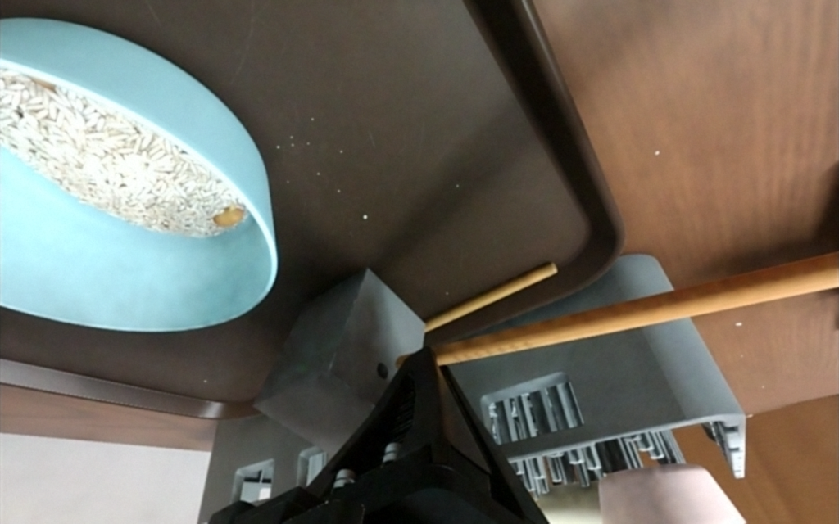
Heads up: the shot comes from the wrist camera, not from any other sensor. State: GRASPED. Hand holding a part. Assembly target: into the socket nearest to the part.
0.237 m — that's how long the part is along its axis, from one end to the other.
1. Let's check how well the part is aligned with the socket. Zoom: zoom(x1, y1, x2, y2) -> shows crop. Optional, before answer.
zoom(330, 320, 430, 420)
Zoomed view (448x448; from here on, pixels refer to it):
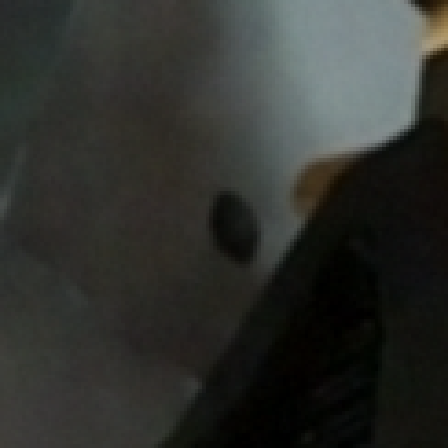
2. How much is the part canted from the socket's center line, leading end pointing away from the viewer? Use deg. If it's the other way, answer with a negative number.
15
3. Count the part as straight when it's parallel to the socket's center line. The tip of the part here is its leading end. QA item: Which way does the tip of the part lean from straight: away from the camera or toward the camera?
The tip leans 15° away from the camera.
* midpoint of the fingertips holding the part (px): [425, 187]
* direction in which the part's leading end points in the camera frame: [-0.66, 0.32, 0.68]
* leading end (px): [313, 197]
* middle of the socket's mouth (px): [235, 227]
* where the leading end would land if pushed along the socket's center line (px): [234, 230]
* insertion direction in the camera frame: [-0.78, 0.43, 0.45]
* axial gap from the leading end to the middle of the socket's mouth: 12.0 mm
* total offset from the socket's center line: 0.4 mm
